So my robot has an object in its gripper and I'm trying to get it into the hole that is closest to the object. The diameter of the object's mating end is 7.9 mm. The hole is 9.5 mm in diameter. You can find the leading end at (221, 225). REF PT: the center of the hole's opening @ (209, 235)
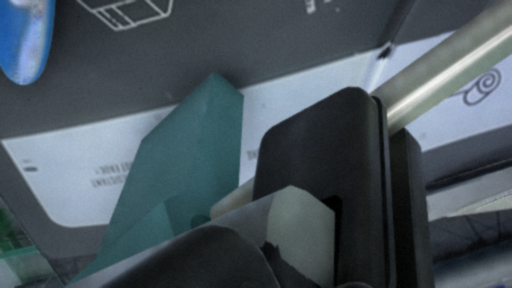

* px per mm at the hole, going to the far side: 2.8
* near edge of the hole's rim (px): (198, 244)
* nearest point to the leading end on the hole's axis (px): (221, 226)
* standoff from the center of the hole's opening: 3 mm
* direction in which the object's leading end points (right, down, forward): [-0.76, 0.56, 0.33]
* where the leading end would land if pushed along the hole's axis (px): (210, 234)
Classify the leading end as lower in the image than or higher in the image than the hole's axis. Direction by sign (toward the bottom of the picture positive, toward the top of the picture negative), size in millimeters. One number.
0
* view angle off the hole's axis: 58 deg
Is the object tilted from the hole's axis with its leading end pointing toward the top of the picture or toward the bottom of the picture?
up
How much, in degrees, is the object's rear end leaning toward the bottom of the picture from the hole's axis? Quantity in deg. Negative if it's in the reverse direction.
3
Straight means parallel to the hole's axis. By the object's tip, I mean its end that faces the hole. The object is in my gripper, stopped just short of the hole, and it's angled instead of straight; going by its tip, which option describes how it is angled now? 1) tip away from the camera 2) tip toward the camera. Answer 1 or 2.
2
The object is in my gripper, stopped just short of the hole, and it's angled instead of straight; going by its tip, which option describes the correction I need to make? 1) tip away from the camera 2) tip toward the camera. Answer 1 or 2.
1
